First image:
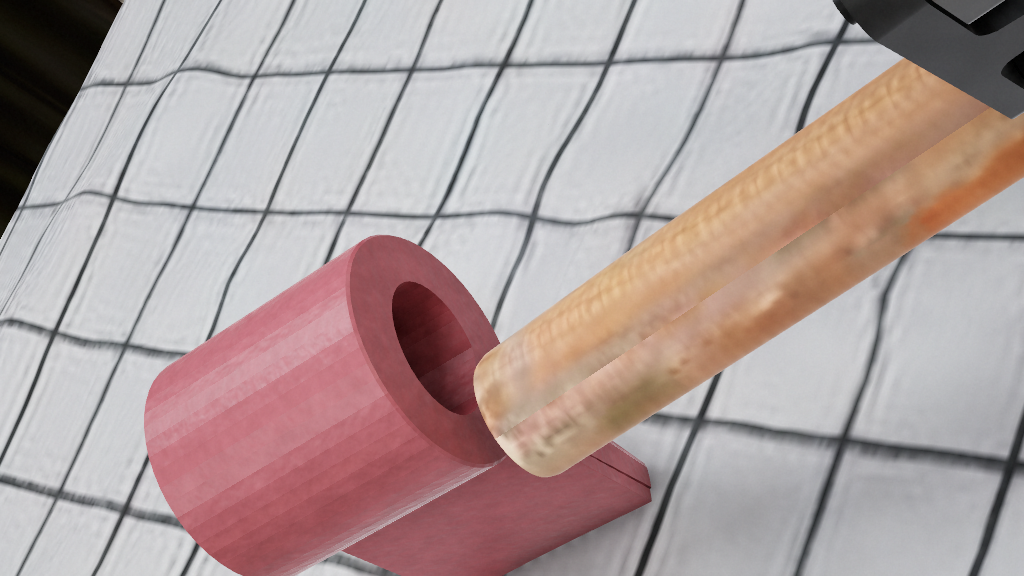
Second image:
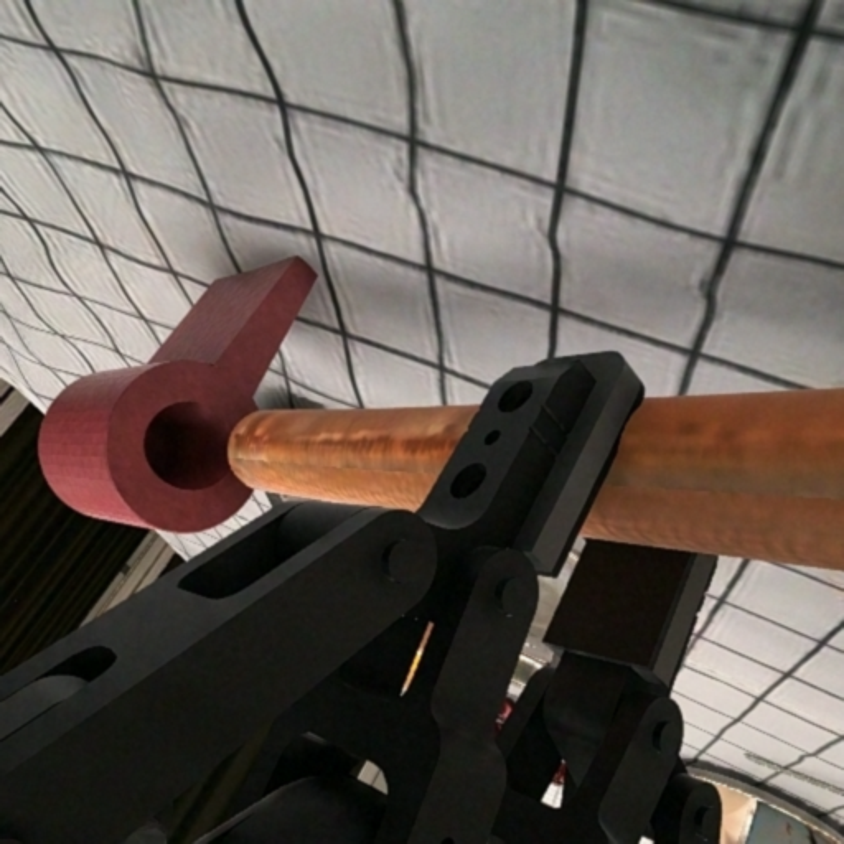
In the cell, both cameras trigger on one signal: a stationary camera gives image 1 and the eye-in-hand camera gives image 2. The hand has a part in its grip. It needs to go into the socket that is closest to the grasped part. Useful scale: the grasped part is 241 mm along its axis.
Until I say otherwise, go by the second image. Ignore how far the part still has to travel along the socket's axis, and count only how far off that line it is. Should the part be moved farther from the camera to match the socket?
No
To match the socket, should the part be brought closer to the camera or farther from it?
Closer
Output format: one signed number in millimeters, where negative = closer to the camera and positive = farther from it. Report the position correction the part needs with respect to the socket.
-19
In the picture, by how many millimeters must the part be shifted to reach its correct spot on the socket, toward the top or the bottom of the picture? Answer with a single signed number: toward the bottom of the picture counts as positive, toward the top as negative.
-1 mm
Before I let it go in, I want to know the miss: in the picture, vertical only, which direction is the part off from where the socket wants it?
Down
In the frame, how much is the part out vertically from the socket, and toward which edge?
1 mm, toward the bottom edge
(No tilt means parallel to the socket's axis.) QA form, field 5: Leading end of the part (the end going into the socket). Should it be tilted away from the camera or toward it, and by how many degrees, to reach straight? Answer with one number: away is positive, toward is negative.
-4°
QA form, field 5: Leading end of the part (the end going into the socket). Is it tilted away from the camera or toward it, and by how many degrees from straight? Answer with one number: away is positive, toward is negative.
4°
